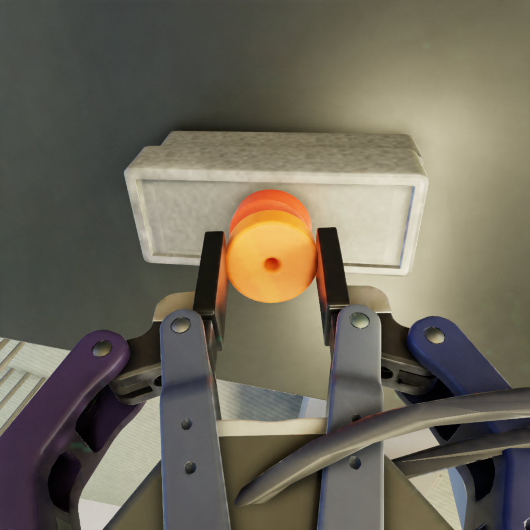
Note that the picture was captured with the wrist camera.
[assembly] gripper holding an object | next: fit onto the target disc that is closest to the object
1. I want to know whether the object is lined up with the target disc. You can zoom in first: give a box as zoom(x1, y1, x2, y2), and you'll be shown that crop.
zoom(170, 160, 360, 350)
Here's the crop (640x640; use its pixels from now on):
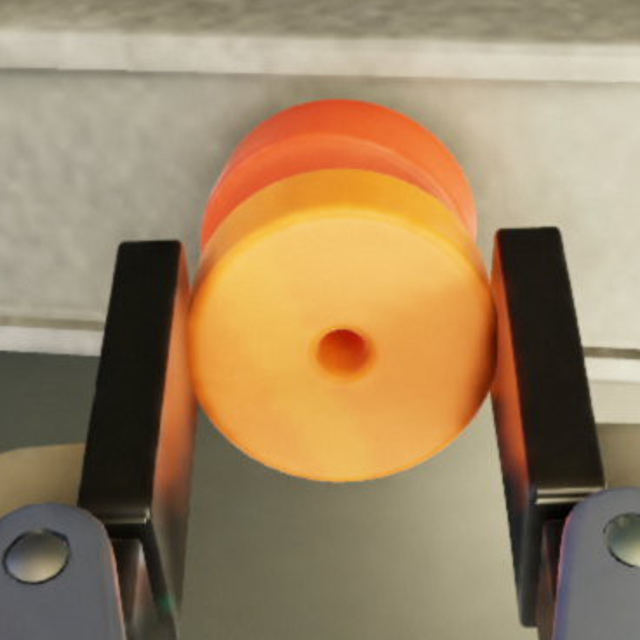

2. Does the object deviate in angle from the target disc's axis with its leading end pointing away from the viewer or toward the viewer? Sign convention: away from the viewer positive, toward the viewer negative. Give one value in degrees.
6

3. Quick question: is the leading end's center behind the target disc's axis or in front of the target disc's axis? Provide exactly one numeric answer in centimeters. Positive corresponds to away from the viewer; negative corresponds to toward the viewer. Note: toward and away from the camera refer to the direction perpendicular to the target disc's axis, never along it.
-0.2

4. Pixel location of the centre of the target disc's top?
[332, 263]

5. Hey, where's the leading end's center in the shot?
[340, 305]

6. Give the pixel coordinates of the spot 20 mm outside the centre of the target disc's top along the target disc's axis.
[309, 351]

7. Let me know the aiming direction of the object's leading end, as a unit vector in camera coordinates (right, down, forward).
[0.00, -0.49, 0.87]

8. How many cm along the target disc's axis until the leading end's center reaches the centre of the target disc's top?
1.3 cm

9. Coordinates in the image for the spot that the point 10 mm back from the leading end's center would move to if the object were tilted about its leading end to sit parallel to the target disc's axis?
[328, 352]

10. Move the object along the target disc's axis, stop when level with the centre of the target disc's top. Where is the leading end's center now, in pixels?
[353, 252]
